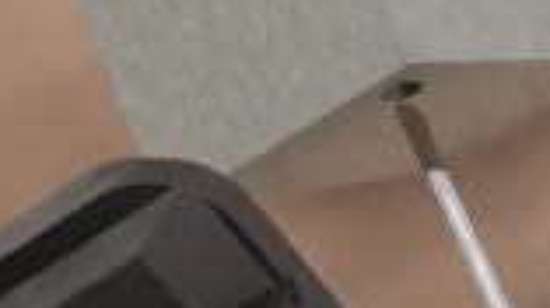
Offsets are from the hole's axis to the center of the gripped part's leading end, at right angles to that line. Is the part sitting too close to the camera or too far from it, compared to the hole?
Too close
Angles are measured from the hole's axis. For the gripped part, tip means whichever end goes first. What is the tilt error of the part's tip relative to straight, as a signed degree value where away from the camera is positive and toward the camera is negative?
+7°
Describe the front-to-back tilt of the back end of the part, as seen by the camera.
Leaning toward the camera
